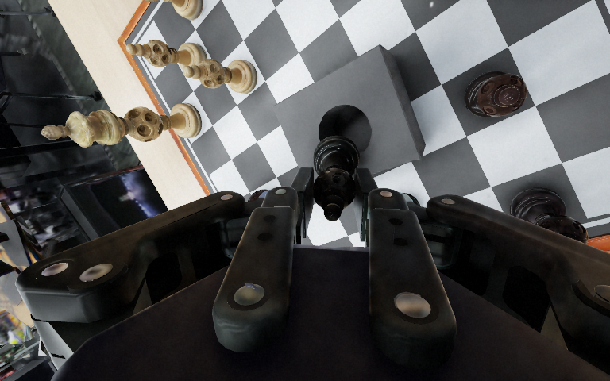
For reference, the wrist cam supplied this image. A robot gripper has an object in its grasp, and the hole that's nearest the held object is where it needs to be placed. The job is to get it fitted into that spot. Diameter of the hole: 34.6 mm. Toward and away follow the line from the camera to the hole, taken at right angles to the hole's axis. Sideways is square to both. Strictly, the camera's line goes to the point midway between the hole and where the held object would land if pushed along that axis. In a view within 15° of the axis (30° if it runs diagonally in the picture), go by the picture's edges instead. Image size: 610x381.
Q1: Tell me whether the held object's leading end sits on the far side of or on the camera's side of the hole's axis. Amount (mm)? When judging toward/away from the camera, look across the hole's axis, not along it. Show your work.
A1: Leading end at (336, 157), hole at (343, 133)
Gap along the axis ≈ 7.3 mm
Pushed straight in, it lands at (339, 155)
Its miss has a component of 13.0 px away from the camera
Scale that way ≈ 1.49 px/mm
Offset = 13.0 / 1.49 = 8.7 mm
Final answer: 8.7 mm to the far side

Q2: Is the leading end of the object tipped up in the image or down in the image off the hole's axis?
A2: up

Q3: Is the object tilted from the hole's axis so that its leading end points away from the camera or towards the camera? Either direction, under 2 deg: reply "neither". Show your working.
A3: Leading end at (336, 157)
50 mm back along its center line: (335, 195)
If it were straight, that would be at (301, 178)
The difference has a component of 19.4 px towards the camera
At about 1.87 px/mm, that's 19.4 / 1.87 = 10.4 mm
Its back end leans asin(10.4 / 50) = 12° that way, so its leading end points away from the camera
Final answer: away
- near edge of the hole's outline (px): (369, 120)
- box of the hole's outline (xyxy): [318, 104, 371, 160]
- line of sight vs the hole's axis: 19 deg
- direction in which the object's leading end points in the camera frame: [0.11, -0.47, 0.88]
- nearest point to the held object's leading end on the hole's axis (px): (340, 134)
